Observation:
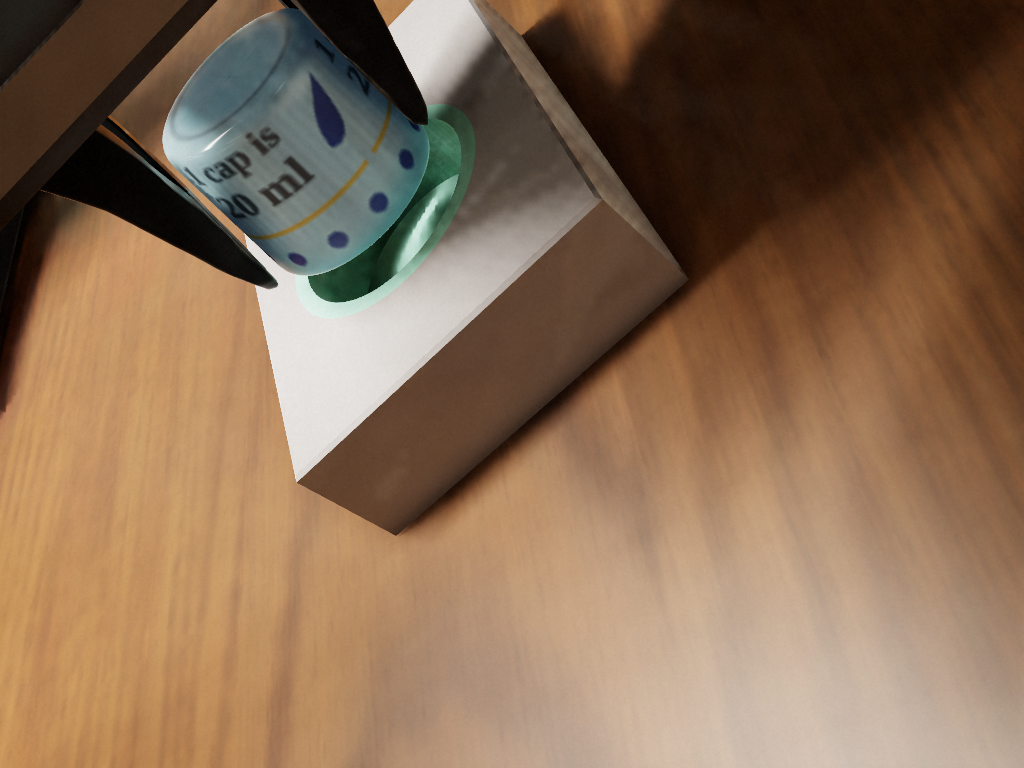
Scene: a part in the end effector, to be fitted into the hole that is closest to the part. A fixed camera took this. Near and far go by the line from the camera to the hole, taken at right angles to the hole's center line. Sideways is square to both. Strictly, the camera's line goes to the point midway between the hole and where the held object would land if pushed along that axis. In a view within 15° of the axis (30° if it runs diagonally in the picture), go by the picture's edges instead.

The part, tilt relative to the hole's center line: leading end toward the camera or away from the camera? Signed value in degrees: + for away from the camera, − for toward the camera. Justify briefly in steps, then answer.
If it were straight, the part would be seen about 63° from end-on
It's seen about 62° from end-on
Its tail end leans 63 - 62 = 1° toward the camera, so its leading end points away from the camera
=> 1
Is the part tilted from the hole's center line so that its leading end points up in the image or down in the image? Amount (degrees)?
6° down
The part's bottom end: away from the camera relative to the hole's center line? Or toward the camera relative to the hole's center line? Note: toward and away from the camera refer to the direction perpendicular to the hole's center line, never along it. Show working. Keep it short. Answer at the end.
Leading end at (354, 199), hole at (380, 208)
Gap along the axis ≈ 4.1 mm
Pushed straight in, it lands at (371, 212)
Its miss has a component of 5.5 px away from the camera
Scale that way ≈ 2.79 px/mm
Offset = 5.5 / 2.79 = 2.0 mm
=> Away
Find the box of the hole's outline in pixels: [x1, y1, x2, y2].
[306, 118, 460, 302]
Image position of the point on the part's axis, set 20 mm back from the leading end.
(273, 121)
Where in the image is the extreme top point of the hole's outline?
(445, 122)
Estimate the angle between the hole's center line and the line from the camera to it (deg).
62
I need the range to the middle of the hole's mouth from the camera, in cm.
21.0 cm
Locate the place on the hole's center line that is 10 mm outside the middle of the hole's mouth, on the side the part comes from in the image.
(338, 176)
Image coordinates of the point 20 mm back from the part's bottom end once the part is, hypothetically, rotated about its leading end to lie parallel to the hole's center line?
(265, 130)
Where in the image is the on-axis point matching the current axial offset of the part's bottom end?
(363, 195)
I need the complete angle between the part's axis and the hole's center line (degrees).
6
